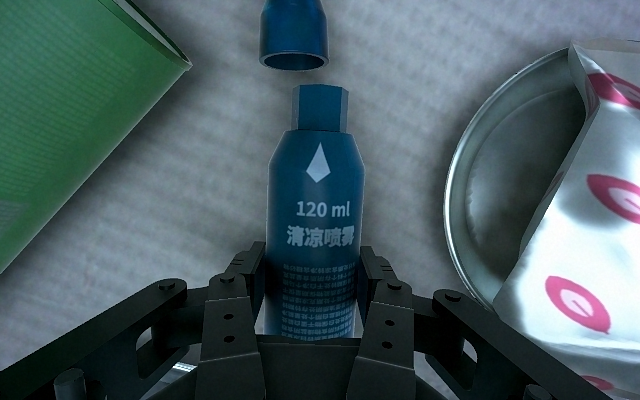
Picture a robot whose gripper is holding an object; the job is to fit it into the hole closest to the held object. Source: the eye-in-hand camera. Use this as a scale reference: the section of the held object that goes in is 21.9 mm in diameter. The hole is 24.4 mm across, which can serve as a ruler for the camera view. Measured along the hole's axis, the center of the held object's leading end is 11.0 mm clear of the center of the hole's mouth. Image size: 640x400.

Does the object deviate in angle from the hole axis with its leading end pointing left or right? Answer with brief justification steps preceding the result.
Leading end at [320, 90]
50 mm back along its center line: [314, 206]
If it were straight, that would be at [320, 207]
The difference has a component of 6.0 px left
At about 2.26 px/mm, that's 6.0 / 2.26 = 2.7 mm
Its rear end leans asin(2.7 / 50) = 3° that way, so its leading end points right
=> Right
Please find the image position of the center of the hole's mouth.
[294, 62]
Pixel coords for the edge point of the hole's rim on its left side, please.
[264, 62]
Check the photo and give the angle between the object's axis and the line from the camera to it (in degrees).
79 deg
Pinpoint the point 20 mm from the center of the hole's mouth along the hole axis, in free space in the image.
[295, 112]
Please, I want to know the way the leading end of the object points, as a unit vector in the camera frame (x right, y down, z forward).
[0.05, -0.99, -0.14]
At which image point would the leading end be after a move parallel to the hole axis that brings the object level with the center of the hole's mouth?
[320, 62]
